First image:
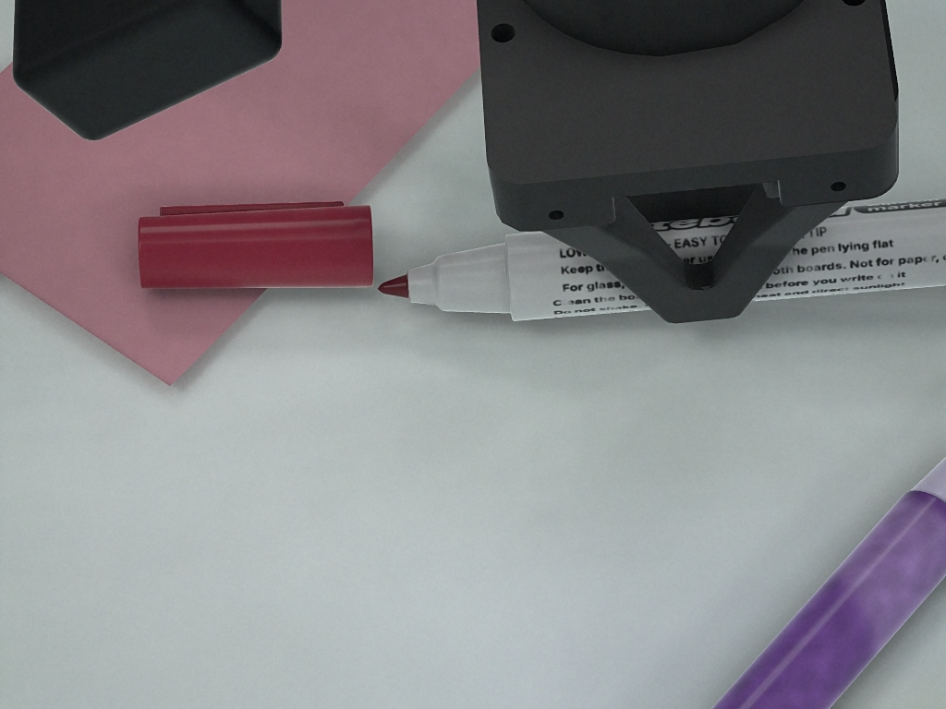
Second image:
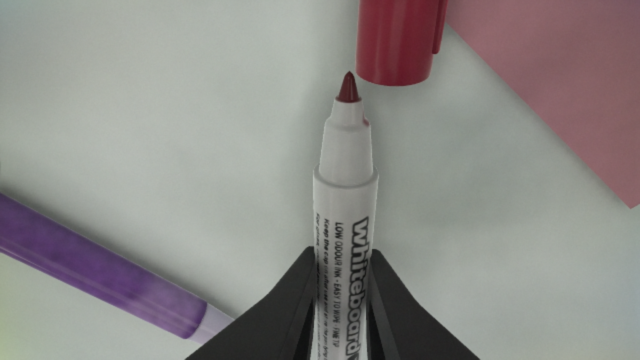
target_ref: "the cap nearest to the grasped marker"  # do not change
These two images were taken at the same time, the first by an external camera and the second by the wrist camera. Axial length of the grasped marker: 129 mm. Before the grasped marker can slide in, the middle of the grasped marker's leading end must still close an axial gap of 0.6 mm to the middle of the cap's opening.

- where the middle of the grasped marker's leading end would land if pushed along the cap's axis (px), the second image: (349, 67)
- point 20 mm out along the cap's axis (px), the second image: (383, 151)
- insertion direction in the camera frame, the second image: [-0.02, -0.79, -0.61]
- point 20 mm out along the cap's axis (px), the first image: (476, 242)
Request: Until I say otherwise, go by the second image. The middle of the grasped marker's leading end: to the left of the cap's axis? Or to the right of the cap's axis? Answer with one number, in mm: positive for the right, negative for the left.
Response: -8.9
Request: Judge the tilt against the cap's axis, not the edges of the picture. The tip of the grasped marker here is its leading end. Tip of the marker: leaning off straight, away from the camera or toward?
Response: Away
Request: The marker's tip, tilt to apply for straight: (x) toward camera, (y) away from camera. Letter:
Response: x
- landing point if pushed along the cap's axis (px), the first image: (373, 289)
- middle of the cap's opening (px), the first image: (371, 246)
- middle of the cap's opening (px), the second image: (392, 71)
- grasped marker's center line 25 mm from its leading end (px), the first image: (508, 277)
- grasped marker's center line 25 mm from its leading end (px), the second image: (345, 171)
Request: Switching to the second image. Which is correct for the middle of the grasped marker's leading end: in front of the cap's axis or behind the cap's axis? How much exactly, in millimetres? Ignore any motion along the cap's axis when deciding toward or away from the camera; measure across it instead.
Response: 1.1 mm behind
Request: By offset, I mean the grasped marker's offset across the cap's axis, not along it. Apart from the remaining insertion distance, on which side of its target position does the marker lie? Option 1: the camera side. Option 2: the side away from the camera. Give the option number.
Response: 2
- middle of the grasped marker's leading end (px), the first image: (376, 288)
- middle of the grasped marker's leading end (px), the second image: (349, 70)
